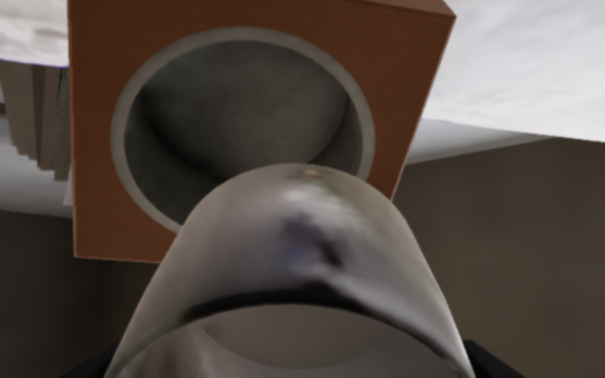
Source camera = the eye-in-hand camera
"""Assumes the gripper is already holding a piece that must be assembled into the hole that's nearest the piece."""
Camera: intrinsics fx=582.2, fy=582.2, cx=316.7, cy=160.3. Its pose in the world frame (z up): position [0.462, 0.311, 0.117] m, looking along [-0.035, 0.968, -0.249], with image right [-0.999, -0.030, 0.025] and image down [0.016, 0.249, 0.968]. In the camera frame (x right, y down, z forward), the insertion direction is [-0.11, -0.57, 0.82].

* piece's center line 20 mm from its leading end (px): [296, 327]
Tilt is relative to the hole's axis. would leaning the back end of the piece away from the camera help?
yes
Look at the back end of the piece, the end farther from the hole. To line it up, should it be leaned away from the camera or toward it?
Away
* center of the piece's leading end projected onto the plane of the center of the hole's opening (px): [286, 173]
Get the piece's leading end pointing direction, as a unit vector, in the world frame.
[-0.02, 0.78, -0.62]
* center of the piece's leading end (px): [298, 271]
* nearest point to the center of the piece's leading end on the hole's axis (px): [250, 248]
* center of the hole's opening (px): [248, 151]
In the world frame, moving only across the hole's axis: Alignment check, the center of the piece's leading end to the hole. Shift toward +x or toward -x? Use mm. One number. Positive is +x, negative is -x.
10.7
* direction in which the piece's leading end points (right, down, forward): [-0.02, -0.41, 0.91]
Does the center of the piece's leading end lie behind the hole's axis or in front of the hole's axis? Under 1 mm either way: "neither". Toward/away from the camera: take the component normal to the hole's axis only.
behind
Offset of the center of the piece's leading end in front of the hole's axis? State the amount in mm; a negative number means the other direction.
-8.8
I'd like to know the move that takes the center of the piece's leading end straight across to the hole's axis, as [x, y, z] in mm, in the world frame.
[10.7, -7.0, -5.0]
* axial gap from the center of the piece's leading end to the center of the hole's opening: 39.9 mm
